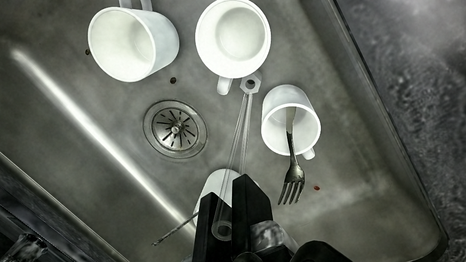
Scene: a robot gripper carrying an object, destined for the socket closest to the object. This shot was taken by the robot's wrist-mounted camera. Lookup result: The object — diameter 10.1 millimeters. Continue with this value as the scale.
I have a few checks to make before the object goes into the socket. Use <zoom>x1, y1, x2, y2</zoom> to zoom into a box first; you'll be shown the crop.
<zoom>200, 60, 300, 160</zoom>
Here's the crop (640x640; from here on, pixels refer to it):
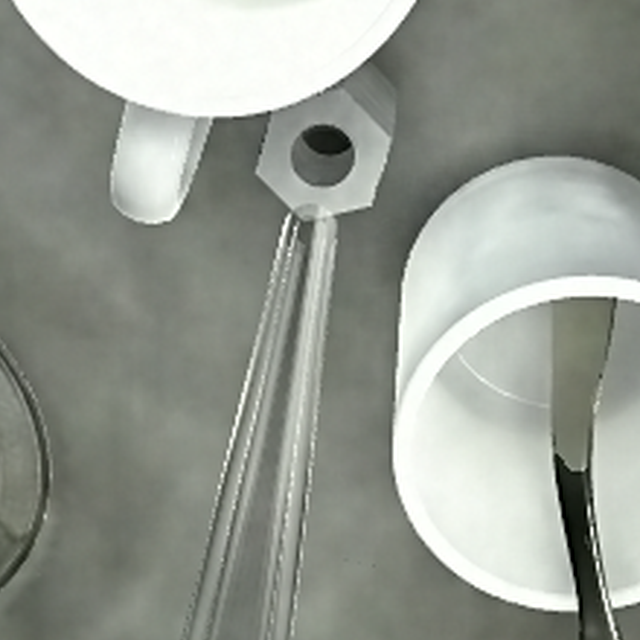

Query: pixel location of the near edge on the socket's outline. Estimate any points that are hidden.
(330, 125)

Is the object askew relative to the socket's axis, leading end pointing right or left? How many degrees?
left, 1°

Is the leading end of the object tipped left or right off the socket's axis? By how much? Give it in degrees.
left, 1°

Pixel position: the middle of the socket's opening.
(322, 156)

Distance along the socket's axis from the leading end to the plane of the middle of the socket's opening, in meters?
Hard to tell from nearly end-on: roughly 0.0040 to 0.0350 m. A look from the side would settle it.

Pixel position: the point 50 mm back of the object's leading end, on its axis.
(296, 309)

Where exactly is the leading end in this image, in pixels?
(310, 230)

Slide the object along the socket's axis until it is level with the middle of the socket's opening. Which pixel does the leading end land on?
(319, 194)

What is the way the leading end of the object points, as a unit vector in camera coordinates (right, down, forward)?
[0.11, -0.39, 0.92]

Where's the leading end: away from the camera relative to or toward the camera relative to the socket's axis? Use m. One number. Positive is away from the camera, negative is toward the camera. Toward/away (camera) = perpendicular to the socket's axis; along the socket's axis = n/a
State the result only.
+0.0078

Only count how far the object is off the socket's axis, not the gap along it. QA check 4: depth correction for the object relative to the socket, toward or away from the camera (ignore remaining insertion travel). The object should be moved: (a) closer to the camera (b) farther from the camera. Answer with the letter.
a

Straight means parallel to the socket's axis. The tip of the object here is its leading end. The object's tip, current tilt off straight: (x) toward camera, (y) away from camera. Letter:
y

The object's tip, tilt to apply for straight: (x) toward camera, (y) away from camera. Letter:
x
